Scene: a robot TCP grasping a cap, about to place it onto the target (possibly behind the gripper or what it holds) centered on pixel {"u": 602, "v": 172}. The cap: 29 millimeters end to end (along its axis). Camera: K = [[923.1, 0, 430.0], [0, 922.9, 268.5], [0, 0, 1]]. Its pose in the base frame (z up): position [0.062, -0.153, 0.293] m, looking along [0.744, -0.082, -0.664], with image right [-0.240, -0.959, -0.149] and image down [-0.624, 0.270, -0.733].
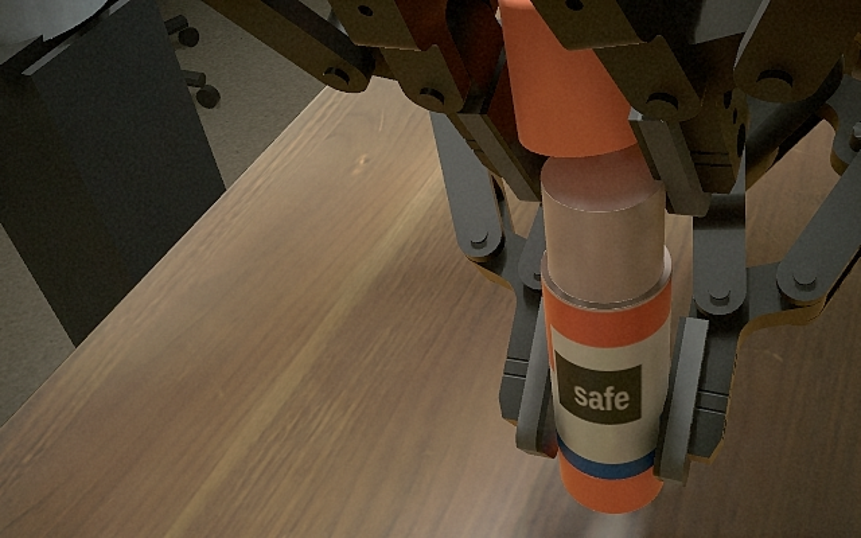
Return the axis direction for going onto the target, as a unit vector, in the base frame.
[0.00, 0.00, -1.00]

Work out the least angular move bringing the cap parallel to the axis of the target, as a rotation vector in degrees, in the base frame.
[0, -12, 0]

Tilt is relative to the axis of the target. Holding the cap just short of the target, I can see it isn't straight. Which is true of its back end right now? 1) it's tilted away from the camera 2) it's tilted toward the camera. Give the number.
1

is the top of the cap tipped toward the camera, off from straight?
no

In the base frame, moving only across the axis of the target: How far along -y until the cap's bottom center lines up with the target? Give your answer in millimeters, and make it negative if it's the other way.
0.1

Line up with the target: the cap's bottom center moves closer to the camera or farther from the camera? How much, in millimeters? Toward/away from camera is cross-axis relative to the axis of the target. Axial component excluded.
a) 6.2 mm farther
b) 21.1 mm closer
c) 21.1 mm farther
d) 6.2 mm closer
d

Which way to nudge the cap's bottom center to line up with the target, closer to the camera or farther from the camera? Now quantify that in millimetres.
Closer, 6.2 mm

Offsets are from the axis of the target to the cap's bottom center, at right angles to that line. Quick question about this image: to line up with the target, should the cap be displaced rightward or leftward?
It should be displaced rightward.

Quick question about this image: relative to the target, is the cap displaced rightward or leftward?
It's displaced leftward.

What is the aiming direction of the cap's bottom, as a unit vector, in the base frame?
[-0.20, 0.00, -0.98]

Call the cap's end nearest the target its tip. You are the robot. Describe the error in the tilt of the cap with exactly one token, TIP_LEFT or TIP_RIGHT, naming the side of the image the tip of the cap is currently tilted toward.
TIP_RIGHT

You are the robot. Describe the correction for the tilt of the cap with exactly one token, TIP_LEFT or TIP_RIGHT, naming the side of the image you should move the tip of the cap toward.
TIP_LEFT
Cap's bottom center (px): (588, 126)
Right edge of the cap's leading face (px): (659, 117)
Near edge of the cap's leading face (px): (587, 156)
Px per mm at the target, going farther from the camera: 3.1
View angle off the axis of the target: 53°
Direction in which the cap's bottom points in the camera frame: [0.19, 0.84, 0.50]
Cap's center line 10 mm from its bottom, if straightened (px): (586, 82)
